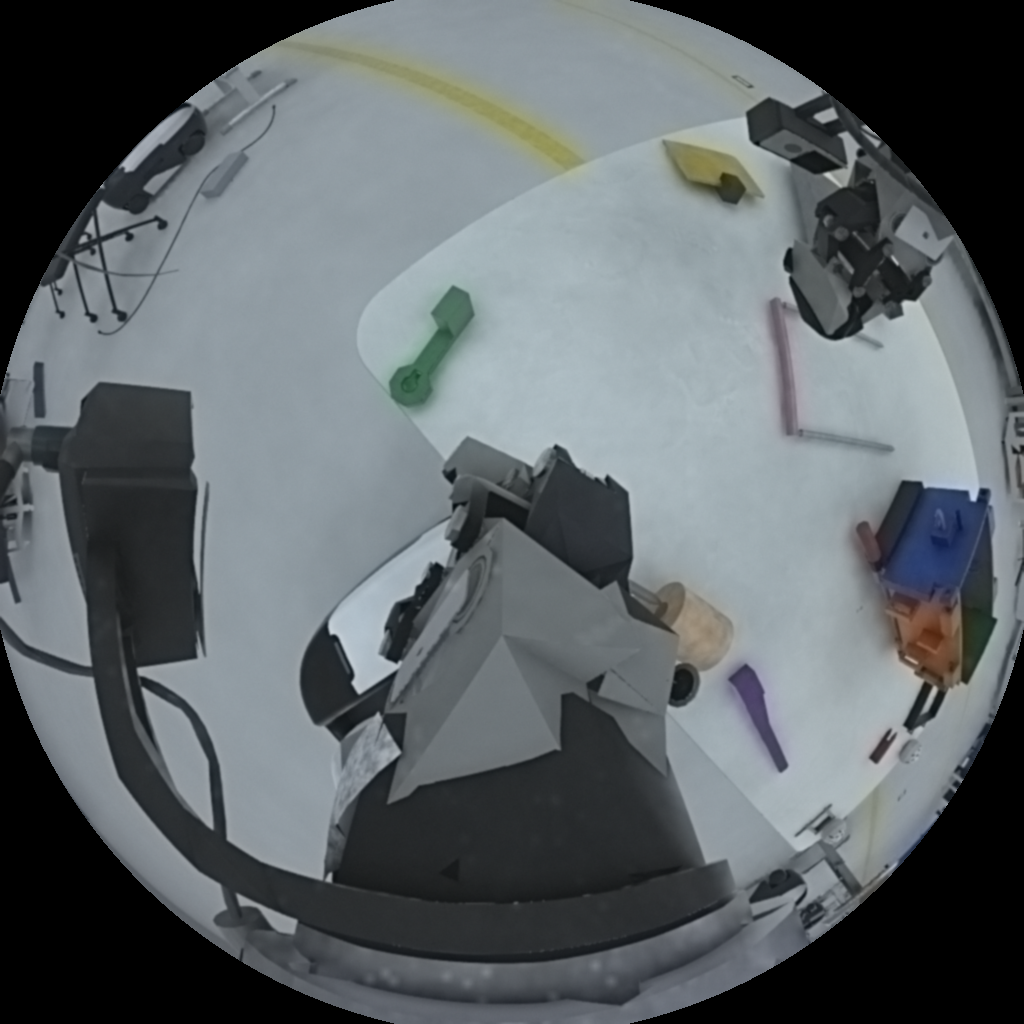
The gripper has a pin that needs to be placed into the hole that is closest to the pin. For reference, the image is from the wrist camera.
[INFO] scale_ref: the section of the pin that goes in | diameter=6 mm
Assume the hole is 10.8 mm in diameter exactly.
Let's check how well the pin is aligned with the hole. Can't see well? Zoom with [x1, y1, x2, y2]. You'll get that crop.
[580, 550, 680, 650]
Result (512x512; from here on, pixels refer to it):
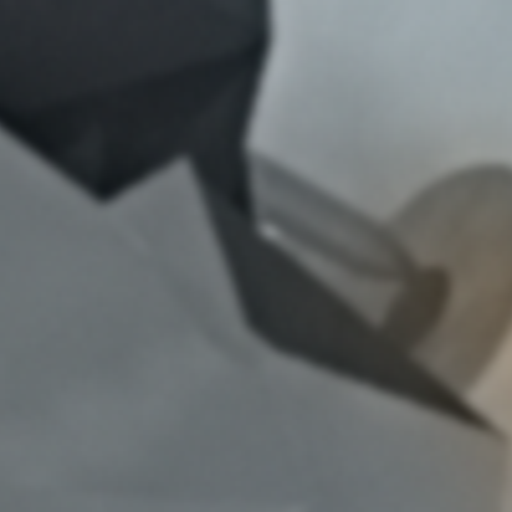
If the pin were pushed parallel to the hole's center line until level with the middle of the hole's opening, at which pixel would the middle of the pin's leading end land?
(438, 291)
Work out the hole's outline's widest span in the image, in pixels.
104
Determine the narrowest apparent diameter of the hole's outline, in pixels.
52
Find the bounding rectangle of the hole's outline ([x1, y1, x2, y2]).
[379, 265, 451, 357]
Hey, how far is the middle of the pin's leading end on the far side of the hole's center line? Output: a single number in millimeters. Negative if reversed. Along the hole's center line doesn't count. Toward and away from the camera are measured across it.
-1.8
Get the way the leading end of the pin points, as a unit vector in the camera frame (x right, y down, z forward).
[0.85, 0.50, 0.16]
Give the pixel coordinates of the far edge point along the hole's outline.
(394, 296)
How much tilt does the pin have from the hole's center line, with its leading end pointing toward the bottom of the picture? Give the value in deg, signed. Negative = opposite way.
-3.3
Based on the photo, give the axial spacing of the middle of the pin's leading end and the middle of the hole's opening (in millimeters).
3.3
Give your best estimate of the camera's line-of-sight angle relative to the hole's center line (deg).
59.0
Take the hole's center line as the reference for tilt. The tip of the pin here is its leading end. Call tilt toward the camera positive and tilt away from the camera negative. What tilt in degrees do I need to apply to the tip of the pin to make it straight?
+6.5°
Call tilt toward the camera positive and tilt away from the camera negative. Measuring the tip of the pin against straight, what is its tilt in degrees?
-6.5°
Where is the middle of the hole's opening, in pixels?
(415, 310)
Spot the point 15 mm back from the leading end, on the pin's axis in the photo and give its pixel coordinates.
(313, 217)
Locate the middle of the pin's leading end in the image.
(416, 276)
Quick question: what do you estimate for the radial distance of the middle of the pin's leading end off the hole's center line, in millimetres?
3.5
